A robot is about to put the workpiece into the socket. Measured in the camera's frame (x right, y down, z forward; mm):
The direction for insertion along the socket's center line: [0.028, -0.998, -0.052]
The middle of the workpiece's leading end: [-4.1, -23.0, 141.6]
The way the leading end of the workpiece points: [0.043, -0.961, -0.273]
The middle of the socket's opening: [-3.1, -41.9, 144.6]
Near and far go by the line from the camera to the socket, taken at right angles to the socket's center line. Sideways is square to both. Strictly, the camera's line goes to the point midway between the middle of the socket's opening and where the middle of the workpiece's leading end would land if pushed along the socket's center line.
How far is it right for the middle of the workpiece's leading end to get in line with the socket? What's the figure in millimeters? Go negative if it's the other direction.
+1
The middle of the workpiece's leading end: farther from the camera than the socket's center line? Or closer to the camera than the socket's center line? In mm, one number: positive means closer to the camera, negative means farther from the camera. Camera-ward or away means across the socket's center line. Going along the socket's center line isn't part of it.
+4
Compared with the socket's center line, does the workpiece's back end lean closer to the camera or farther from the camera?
farther
